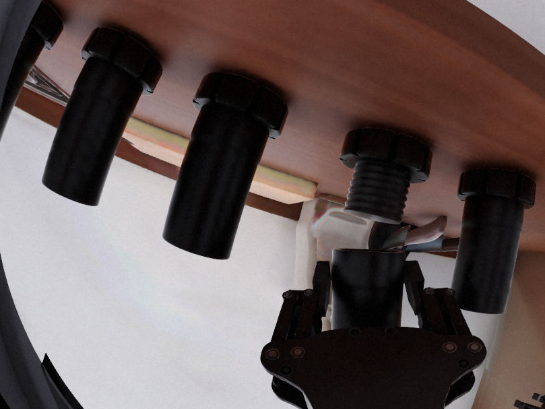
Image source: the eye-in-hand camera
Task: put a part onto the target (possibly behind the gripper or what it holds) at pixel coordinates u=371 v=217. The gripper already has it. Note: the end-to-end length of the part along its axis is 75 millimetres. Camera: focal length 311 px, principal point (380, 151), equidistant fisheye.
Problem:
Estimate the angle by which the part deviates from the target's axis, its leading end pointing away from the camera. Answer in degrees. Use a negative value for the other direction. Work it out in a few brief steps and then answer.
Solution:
If it were straight, the part would be seen about 91° from end-on
It's seen about 92° from end-on
Its rear end leans 92 - 91 = 1° away from the camera, so its leading end points toward the camera
Answer: -1
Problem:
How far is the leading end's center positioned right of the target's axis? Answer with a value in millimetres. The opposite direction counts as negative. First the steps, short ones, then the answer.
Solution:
Leading end at (369, 250), target at (371, 217)
Gap along the axis ≈ 19.3 mm
Pushed straight on, it lands at (376, 219)
Its miss has a component of 5.0 px right
Scale that way ≈ 1.68 px/mm
Offset = 5.0 / 1.68 = 3.0 mm
Answer: 3.0
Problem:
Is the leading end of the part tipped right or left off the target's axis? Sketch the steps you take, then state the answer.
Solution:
Leading end at (369, 250)
30 mm back along its center line: (367, 299)
If it were straight, that would be at (357, 298)
The difference has a component of 9.6 px right
At about 1.7 px/mm, that's 9.6 / 1.7 = 5.6 mm
Its rear end leans asin(5.6 / 30) = 11° that way, so its leading end points left
Answer: Left
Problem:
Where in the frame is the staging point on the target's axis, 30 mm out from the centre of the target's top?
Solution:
(360, 266)
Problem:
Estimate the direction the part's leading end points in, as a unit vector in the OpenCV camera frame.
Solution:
[0.04, -0.96, 0.28]
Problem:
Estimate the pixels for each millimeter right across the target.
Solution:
1.7
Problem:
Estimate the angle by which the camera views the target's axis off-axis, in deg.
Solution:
85°
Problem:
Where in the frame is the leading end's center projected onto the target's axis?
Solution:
(364, 249)
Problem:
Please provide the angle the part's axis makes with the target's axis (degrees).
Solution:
11°
